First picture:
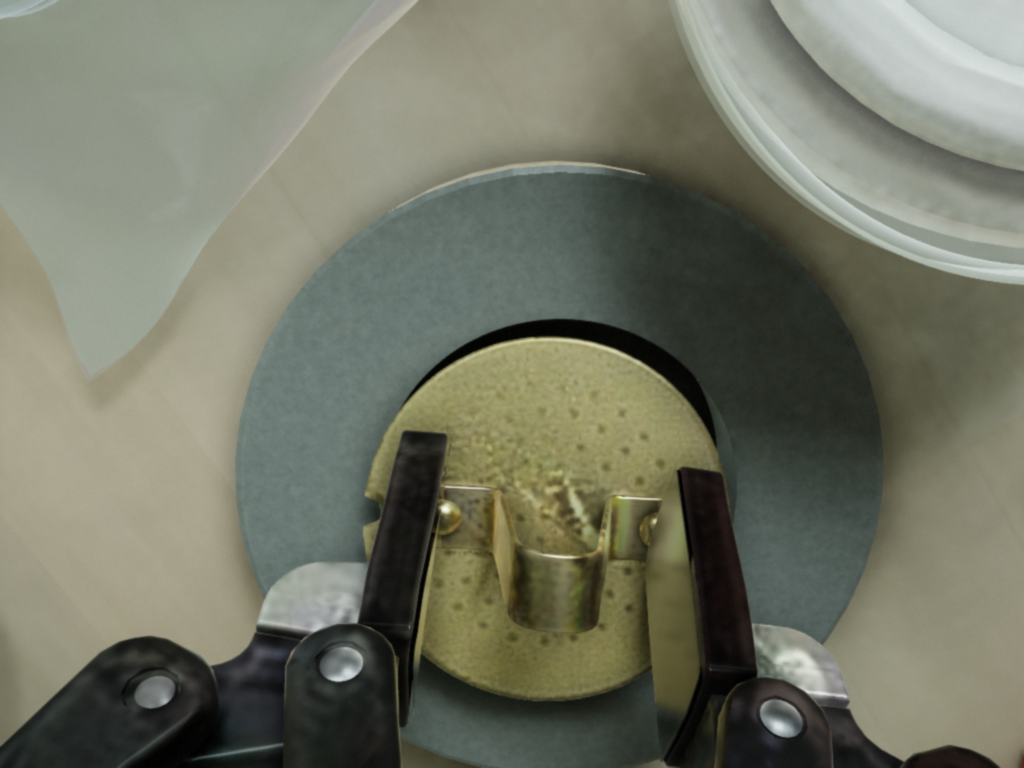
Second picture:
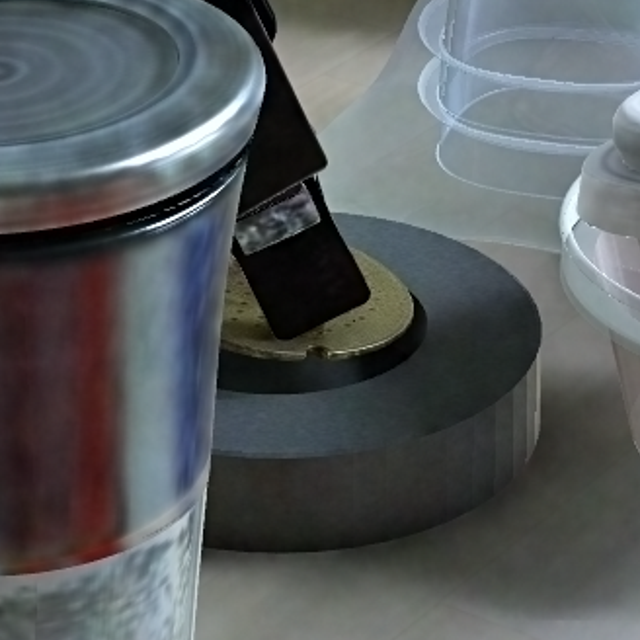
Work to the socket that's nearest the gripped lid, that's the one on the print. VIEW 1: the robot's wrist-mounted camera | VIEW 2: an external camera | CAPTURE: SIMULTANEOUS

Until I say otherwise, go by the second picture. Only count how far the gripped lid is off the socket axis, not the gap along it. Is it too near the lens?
No

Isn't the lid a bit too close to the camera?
No

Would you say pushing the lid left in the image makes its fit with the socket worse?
Yes

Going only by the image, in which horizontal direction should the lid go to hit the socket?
Rightward

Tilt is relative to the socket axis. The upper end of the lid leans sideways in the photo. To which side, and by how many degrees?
Right, 10°

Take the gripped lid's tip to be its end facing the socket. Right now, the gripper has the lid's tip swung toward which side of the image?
Left

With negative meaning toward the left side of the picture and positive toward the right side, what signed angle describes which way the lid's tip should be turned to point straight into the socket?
+10°
